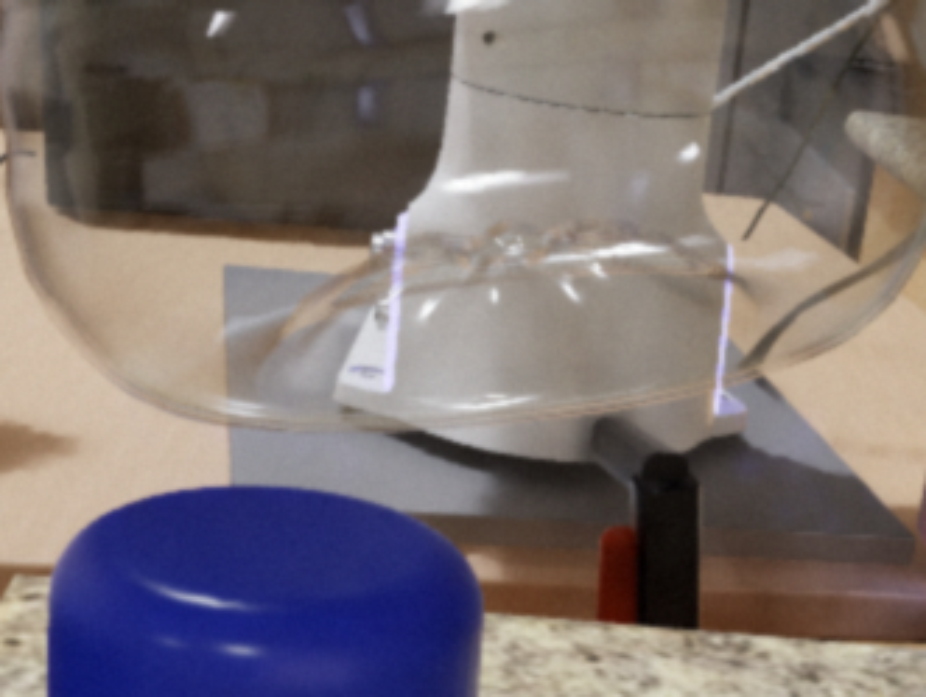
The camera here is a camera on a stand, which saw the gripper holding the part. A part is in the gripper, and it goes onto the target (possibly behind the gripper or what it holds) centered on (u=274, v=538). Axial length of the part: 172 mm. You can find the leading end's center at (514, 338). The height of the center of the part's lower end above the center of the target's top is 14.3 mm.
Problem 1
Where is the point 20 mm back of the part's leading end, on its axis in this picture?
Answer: (478, 50)
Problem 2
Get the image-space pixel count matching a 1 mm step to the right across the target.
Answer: 14.3
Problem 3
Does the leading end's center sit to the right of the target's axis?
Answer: yes
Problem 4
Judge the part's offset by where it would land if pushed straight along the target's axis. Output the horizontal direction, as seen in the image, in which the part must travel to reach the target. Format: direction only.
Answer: left
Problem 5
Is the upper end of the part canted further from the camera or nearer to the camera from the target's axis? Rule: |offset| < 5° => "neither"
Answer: neither
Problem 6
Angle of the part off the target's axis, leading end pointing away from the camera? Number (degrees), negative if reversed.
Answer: -1
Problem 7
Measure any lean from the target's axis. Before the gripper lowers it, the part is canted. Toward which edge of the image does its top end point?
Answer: Left
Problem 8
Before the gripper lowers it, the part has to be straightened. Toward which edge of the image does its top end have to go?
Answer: Right
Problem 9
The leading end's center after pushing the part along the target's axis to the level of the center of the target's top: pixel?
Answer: (497, 523)
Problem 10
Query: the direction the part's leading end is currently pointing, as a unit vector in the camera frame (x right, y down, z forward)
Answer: [0.09, 0.91, 0.41]
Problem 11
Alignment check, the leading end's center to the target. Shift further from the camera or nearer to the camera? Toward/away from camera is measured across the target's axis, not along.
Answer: nearer
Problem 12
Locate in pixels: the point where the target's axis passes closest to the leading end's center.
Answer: (282, 342)
